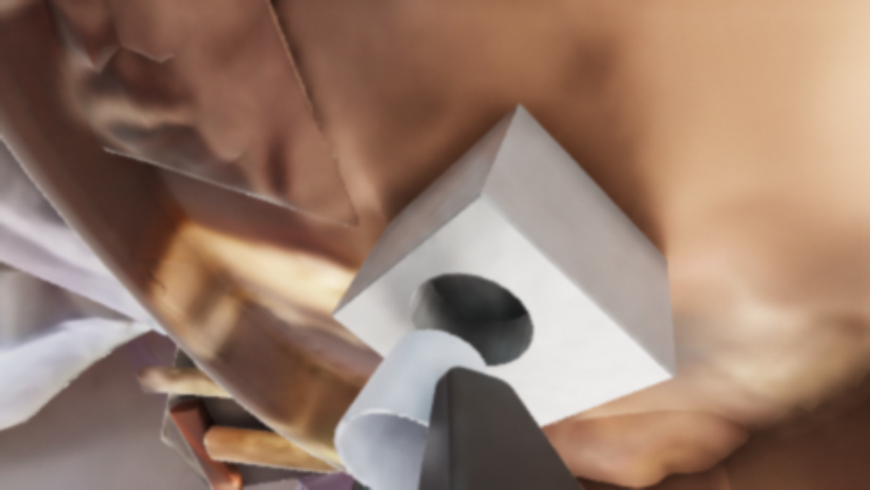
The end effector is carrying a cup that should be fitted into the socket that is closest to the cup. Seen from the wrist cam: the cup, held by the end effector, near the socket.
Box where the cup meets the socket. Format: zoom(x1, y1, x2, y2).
zoom(270, 140, 620, 490)
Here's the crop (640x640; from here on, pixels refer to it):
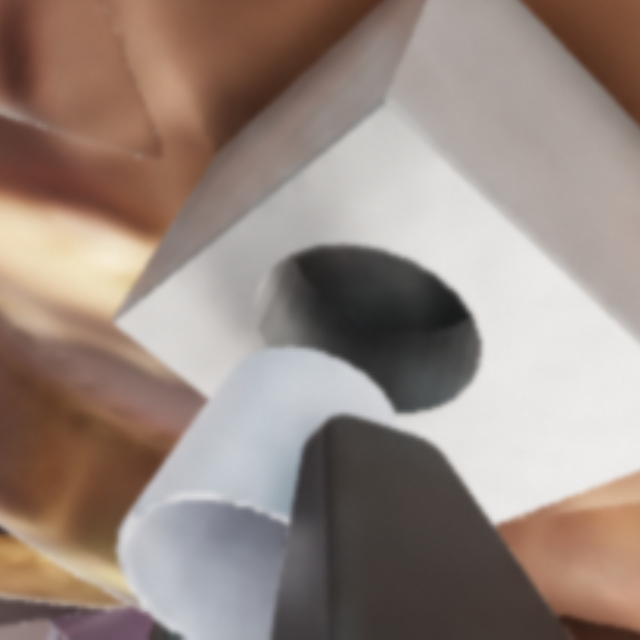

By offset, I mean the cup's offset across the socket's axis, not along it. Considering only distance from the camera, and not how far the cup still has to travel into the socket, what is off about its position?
It is too far from the camera

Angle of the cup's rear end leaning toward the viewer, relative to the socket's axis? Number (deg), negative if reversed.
5.0

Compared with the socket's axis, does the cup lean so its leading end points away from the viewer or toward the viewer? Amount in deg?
5.0 degrees away

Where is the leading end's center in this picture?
[309, 418]

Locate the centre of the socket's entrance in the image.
[365, 334]

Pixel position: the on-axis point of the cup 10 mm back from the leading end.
[277, 498]

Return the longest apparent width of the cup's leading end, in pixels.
192

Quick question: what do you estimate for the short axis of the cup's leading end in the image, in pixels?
131

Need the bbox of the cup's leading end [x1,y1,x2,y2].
[219, 343, 402, 486]

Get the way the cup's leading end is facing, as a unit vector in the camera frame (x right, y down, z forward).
[0.29, -0.51, 0.81]

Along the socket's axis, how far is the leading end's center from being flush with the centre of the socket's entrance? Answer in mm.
5.2 mm

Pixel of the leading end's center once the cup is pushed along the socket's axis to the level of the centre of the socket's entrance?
[324, 378]

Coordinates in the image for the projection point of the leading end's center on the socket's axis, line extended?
[351, 374]
